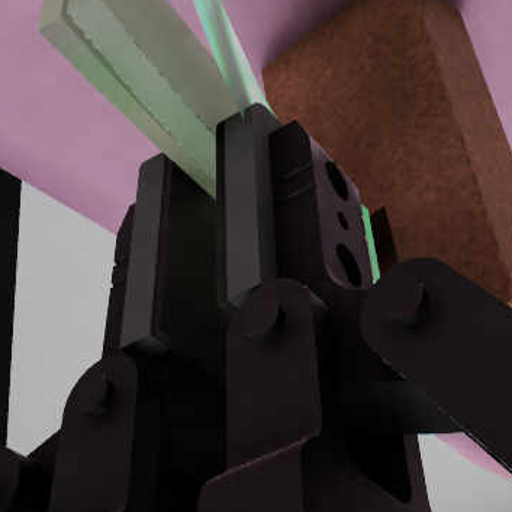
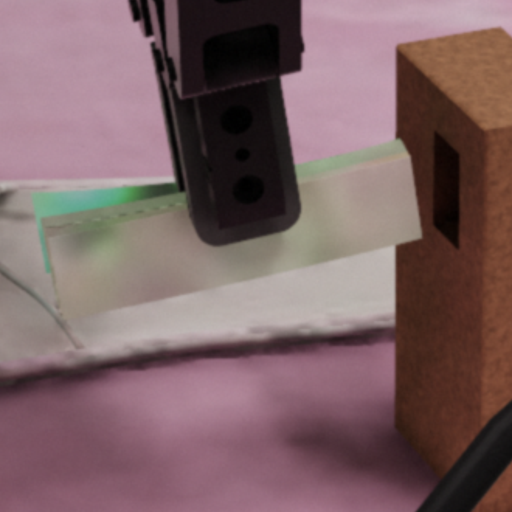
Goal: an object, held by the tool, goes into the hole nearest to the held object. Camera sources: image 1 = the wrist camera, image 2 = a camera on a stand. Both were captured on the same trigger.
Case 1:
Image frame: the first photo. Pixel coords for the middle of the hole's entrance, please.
(369, 266)

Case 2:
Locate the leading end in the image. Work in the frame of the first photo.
(352, 256)

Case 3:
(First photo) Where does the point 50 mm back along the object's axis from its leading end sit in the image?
(193, 90)

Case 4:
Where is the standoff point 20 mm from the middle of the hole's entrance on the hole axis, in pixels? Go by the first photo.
(302, 231)

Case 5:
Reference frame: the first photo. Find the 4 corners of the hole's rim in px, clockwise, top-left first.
(335, 236), (384, 205), (408, 300), (354, 330)

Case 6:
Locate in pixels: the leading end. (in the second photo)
(411, 188)

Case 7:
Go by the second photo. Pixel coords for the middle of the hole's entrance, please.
(446, 189)

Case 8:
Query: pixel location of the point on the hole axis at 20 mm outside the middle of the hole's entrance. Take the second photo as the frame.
(357, 206)

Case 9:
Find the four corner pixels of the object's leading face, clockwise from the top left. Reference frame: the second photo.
(400, 137), (410, 156), (422, 238), (412, 218)

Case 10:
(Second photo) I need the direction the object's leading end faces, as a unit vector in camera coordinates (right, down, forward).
[0.97, -0.21, 0.11]

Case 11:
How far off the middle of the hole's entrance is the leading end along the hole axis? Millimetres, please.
7 mm

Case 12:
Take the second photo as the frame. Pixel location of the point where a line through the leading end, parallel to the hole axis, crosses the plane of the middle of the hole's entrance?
(443, 182)

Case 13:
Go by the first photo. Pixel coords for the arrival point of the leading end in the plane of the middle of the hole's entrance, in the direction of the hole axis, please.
(376, 268)

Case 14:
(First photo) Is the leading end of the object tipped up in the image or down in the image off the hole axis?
Down

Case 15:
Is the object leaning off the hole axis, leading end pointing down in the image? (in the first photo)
Yes

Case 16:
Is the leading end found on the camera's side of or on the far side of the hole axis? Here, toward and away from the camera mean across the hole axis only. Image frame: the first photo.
Camera's side

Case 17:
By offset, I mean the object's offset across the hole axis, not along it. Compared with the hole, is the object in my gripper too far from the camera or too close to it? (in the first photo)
It's too close to the camera.

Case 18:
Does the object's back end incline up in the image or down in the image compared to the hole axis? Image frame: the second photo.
Down

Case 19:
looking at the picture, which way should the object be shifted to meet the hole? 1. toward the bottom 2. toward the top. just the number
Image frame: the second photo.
1

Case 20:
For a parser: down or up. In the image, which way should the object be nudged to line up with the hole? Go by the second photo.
down
